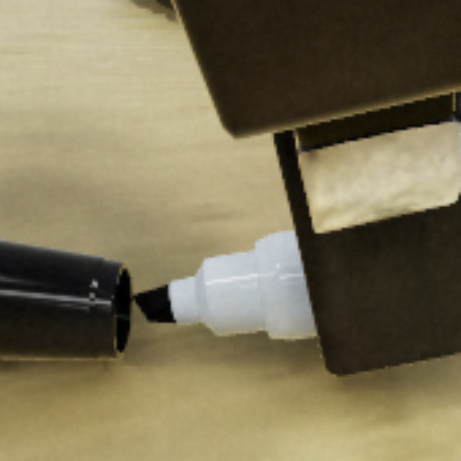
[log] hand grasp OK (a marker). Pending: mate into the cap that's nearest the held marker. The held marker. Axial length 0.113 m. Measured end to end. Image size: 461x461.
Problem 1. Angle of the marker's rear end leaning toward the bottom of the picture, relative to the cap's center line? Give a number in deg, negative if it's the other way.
-13

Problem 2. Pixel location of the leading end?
[133, 305]

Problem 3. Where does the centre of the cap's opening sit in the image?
[123, 311]

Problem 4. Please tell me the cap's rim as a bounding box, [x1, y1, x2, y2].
[114, 268, 131, 353]

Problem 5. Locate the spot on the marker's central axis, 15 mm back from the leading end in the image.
[226, 291]

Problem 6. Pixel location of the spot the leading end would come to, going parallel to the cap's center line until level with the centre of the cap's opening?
[126, 304]

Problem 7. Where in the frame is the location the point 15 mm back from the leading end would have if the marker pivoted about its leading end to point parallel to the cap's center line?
[228, 314]
